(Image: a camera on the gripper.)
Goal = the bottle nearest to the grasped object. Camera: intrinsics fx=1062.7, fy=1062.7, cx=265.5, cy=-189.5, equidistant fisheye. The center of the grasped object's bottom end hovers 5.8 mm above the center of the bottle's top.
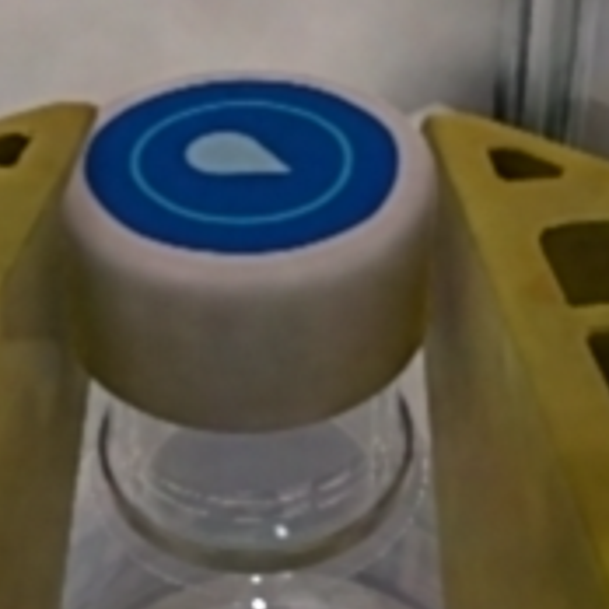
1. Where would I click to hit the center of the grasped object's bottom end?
x=246, y=301
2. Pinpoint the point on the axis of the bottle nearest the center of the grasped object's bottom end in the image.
x=247, y=287
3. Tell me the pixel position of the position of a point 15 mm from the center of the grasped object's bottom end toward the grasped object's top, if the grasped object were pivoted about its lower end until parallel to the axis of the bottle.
x=238, y=160
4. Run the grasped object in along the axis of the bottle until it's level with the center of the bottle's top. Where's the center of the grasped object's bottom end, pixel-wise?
x=249, y=348
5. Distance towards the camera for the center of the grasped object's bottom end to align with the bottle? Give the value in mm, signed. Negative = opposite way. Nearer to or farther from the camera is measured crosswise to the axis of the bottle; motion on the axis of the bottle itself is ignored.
-1.8
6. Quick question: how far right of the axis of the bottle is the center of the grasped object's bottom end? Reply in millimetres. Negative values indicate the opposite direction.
-0.1
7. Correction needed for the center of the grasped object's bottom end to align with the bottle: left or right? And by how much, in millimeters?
right, 0.1 mm
